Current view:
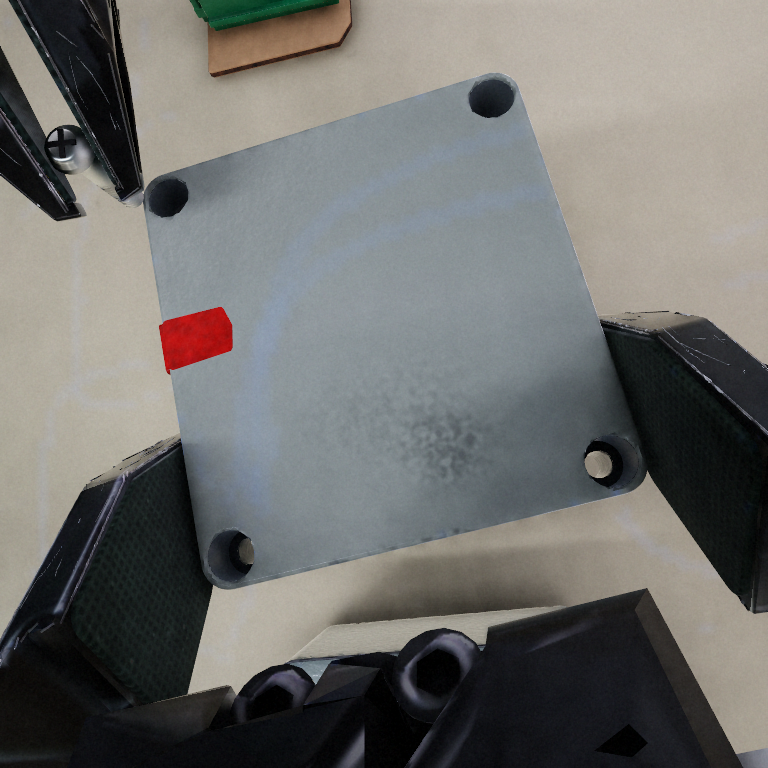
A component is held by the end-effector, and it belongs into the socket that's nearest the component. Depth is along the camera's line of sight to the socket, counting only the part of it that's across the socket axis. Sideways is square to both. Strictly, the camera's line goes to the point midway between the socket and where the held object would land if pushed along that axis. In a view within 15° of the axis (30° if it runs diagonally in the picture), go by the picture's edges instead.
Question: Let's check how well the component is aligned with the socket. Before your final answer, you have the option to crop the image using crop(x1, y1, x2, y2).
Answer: crop(0, 40, 290, 330)
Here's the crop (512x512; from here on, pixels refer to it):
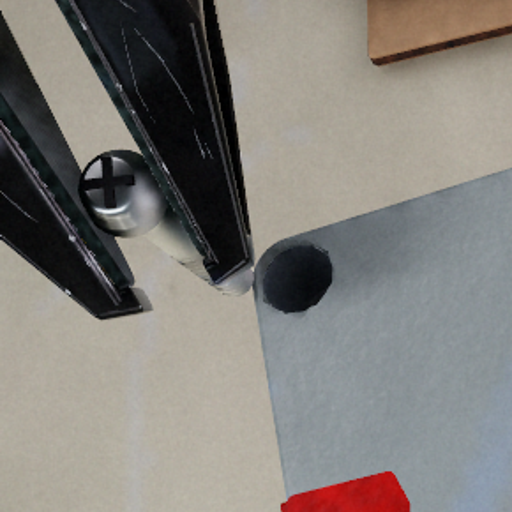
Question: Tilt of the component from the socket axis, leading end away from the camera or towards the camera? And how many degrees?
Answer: 12 degrees away
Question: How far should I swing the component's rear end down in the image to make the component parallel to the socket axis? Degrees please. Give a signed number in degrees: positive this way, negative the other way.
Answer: -1
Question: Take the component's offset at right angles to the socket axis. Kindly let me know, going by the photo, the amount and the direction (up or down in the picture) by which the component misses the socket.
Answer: Down, 4 mm
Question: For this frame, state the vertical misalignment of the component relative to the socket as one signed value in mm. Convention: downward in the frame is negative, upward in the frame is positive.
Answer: -4 mm
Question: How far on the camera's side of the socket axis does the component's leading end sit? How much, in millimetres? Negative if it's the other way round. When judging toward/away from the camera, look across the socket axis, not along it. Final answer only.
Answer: -4
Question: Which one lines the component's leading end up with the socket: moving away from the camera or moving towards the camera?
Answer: towards
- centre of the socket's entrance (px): [295, 276]
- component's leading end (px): [237, 280]
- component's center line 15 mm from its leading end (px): [164, 224]
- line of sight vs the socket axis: 40 degrees
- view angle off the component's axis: 30 degrees
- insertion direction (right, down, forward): [0.15, 0.17, 0.97]
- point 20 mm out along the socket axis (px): [178, 165]
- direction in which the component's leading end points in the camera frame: [0.02, 0.02, 1.00]
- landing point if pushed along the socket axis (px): [246, 287]
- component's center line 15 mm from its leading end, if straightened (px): [144, 201]
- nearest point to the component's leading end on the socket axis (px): [287, 269]
